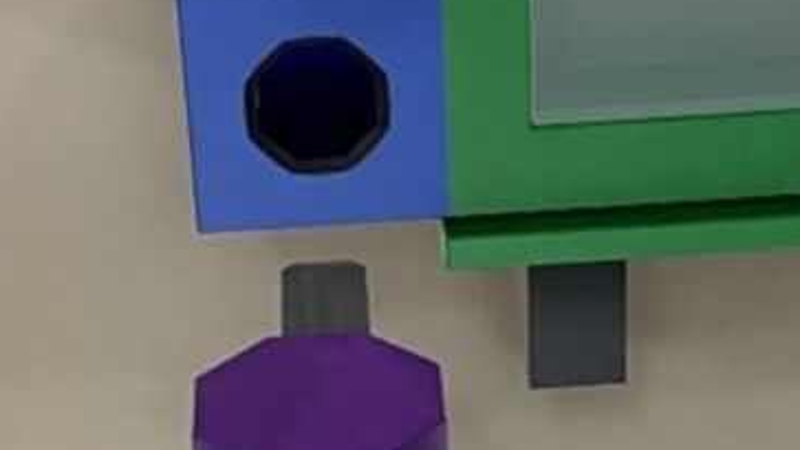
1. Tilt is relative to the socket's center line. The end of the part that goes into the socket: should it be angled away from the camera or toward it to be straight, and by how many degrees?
Away from the camera, 4°
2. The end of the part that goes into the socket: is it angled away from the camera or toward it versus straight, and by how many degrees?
Toward the camera, 4°
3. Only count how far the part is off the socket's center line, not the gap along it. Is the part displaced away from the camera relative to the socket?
Yes
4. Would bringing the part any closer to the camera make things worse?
No
